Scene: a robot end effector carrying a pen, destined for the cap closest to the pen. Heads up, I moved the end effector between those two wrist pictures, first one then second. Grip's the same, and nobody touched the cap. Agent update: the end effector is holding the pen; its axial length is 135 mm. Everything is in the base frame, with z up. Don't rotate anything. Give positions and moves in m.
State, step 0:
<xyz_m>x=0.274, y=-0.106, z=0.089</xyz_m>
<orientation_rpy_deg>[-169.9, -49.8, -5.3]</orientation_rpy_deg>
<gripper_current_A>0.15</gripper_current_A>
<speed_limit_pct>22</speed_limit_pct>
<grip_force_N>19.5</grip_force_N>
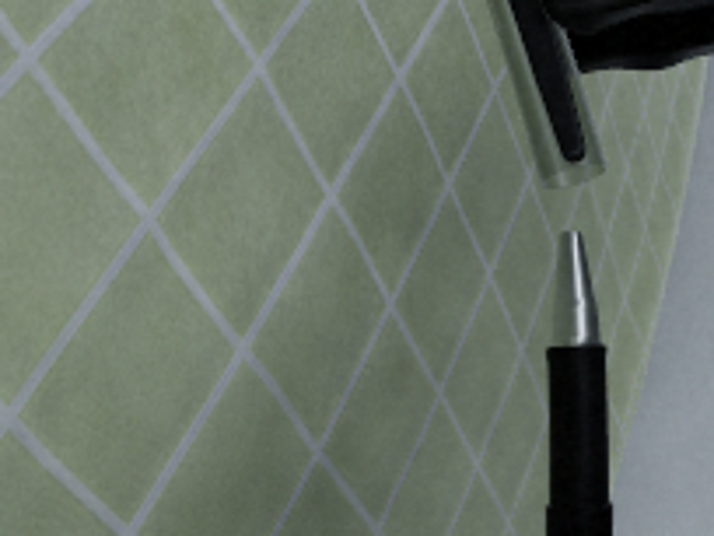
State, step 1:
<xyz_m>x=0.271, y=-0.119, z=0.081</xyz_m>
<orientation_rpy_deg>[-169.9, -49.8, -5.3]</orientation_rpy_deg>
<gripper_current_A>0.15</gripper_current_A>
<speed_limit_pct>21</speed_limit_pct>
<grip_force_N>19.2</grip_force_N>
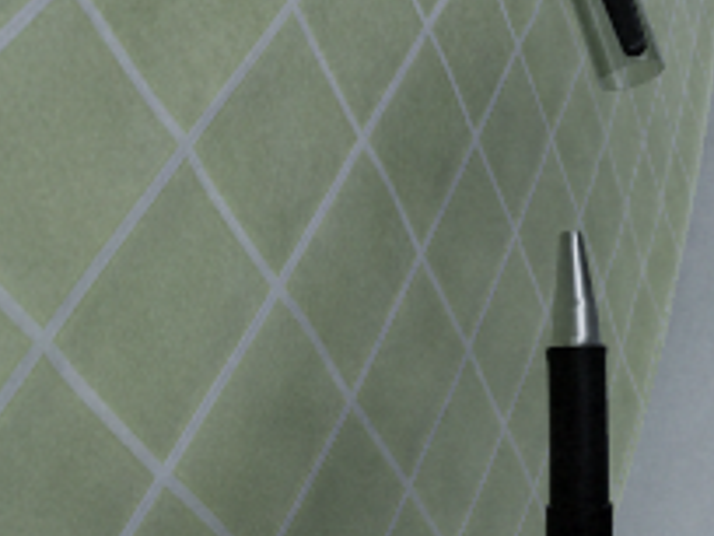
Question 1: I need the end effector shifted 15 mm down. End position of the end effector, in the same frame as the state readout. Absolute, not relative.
x=0.271, y=-0.119, z=0.066
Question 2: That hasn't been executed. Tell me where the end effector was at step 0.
x=0.274, y=-0.106, z=0.089
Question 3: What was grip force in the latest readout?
19.2 N
